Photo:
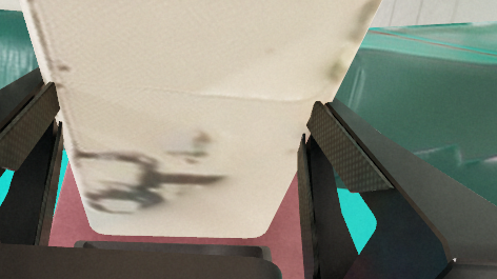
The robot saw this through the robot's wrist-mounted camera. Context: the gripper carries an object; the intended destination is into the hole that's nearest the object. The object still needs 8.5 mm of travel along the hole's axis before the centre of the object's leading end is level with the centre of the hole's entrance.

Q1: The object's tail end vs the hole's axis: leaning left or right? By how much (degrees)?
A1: 1 deg right
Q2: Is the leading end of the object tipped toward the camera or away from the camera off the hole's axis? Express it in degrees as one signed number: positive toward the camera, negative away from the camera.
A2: -18
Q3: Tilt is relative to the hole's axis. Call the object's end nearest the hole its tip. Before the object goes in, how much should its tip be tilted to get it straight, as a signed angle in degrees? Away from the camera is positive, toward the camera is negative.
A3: -18°
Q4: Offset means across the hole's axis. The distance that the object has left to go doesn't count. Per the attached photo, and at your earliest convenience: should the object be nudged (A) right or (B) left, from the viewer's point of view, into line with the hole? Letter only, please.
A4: B
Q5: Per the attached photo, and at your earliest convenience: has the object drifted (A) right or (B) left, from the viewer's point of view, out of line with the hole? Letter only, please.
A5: A
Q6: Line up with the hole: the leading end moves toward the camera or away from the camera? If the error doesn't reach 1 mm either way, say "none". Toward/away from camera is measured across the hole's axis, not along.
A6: toward
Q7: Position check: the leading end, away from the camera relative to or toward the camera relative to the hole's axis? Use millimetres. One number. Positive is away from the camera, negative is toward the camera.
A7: 4.4
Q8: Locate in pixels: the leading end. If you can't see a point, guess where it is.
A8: [180, 231]
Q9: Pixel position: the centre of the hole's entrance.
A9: [174, 252]
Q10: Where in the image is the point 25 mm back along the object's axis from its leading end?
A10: [183, 201]
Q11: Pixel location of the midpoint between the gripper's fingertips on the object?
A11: [188, 102]
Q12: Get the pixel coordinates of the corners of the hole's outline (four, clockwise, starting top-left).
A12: [83, 241], [261, 246], [264, 264], [80, 259]
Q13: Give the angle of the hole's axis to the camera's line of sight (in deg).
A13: 41
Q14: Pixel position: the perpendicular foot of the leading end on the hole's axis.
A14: [175, 238]
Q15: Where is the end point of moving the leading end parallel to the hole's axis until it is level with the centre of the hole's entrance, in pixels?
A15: [179, 245]
